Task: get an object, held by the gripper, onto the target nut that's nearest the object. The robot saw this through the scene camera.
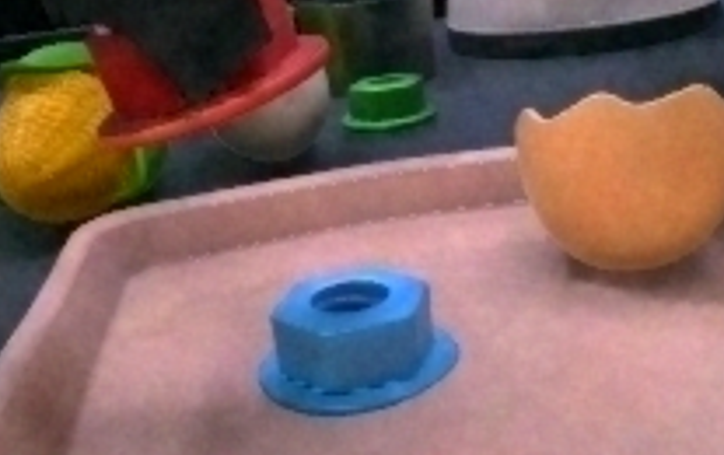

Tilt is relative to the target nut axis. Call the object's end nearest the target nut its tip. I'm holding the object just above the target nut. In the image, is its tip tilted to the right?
Yes
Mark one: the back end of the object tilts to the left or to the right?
left
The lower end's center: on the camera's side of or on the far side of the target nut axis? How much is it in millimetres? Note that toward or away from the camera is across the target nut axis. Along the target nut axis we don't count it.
2.1 mm to the camera's side
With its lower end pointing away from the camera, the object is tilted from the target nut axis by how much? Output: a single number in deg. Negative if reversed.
1
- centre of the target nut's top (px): (349, 295)
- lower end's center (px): (215, 99)
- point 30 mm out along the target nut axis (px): (323, 98)
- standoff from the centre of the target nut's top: 32.4 mm
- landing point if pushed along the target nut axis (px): (258, 315)
